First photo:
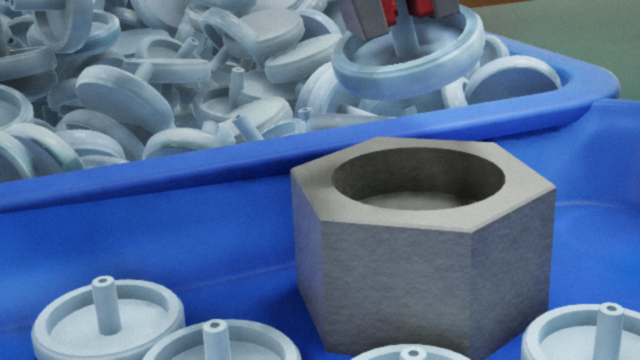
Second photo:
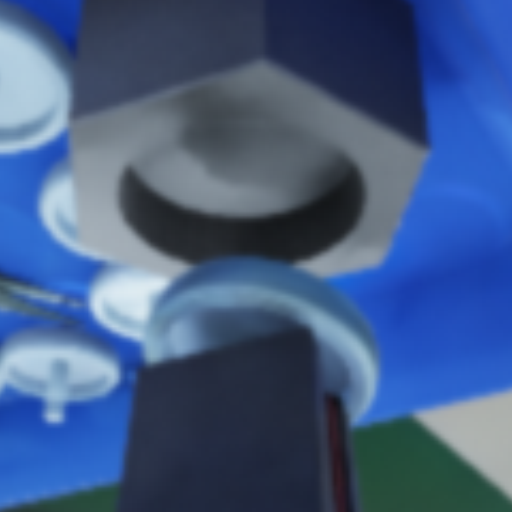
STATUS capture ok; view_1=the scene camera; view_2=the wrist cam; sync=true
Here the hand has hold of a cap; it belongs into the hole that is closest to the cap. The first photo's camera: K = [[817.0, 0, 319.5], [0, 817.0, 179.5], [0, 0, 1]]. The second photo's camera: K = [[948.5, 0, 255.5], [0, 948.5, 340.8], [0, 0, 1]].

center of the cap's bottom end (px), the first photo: (410, 63)
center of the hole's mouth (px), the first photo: (417, 175)
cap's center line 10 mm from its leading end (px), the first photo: (400, 20)
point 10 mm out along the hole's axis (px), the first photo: (417, 132)
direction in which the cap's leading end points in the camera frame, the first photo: [0.28, 0.81, 0.52]
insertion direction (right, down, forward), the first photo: [0.04, 0.93, 0.37]
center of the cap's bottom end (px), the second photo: (266, 337)
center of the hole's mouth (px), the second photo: (241, 203)
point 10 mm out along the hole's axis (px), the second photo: (241, 258)
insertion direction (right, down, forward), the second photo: [0.00, -0.88, 0.48]
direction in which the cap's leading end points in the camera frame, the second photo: [0.22, -0.74, 0.64]
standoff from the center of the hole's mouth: 24 mm
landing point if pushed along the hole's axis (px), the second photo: (264, 197)
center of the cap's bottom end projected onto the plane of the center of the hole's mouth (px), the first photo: (411, 170)
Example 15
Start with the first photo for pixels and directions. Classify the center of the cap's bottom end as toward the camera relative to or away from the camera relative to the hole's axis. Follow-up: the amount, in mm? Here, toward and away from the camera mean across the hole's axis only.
away, 4 mm
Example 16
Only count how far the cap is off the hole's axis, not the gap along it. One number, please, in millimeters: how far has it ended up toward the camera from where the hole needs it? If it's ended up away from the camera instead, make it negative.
-4 mm
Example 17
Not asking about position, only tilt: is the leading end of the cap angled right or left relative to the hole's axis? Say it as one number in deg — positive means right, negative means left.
13
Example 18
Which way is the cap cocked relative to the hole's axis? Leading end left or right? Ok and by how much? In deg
right, 13°
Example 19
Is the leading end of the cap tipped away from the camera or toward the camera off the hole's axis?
away
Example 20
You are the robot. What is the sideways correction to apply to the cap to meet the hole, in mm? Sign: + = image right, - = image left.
+1 mm
